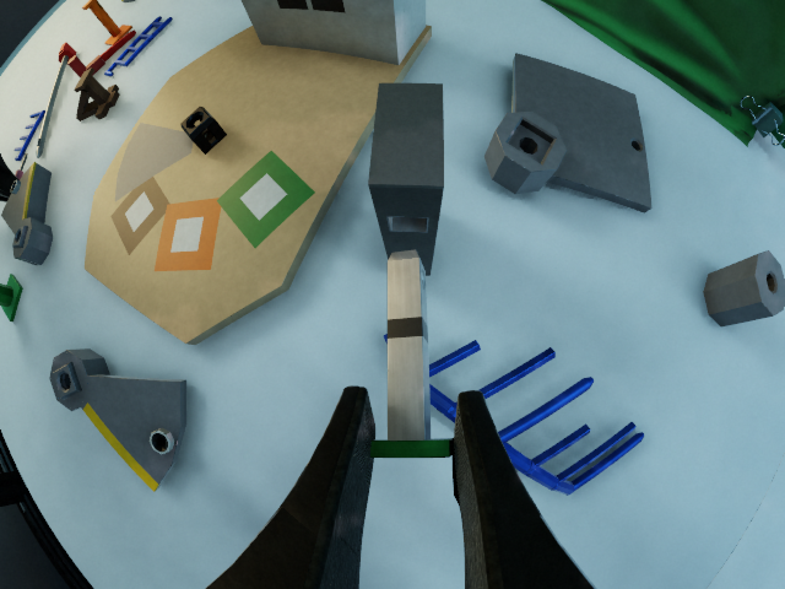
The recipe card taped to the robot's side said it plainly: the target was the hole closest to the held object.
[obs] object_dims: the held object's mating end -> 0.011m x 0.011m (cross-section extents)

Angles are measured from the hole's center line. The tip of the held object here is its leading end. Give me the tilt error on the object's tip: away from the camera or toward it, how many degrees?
Away from the camera, 10.7°
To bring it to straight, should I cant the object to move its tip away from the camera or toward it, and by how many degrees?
Tip toward the camera, 10.7°
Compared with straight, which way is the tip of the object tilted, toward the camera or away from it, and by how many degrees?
Away from the camera, 10.7°
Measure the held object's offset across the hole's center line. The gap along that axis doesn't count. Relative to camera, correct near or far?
Near
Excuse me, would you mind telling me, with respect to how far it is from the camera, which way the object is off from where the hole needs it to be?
Too far from the camera
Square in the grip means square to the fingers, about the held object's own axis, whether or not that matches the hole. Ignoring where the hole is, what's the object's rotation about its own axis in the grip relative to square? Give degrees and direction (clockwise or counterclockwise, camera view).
8.6° counterclockwise
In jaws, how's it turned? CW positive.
-8.6°
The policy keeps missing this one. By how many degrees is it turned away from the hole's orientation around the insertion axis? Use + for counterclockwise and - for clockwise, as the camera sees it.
10.7°
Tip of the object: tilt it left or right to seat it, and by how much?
Right by 3.9°
